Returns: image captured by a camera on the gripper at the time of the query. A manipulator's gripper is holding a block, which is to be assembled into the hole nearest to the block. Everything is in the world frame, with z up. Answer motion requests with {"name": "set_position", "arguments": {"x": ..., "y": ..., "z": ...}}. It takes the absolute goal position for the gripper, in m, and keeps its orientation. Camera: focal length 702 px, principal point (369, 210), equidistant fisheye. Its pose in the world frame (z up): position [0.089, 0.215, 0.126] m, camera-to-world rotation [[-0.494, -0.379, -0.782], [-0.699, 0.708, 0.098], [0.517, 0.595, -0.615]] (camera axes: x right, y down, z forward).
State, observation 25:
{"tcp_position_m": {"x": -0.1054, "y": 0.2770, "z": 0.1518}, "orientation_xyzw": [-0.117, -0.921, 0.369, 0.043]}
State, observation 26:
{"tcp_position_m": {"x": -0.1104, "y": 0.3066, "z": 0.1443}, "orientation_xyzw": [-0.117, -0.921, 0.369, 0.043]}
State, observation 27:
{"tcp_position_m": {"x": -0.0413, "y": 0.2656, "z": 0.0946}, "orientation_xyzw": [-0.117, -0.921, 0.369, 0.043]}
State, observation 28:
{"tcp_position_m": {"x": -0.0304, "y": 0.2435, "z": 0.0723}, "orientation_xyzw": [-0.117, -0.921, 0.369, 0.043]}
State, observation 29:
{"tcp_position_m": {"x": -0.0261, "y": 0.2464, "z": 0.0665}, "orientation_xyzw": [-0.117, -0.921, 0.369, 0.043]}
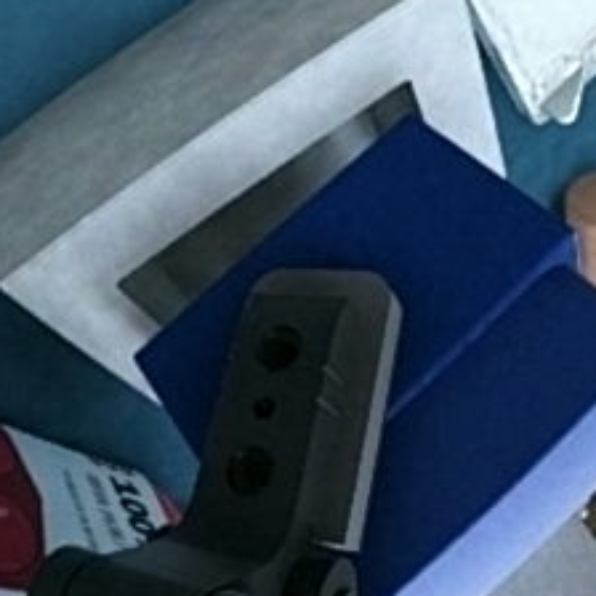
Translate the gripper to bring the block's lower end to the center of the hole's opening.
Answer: {"name": "set_position", "arguments": {"x": -0.0265, "y": 0.2436, "z": 0.0564}}

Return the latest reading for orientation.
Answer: [-0.117, -0.921, 0.369, 0.043]

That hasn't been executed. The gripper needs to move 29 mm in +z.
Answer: {"name": "set_position", "arguments": {"x": -0.0261, "y": 0.2464, "z": 0.0955}}
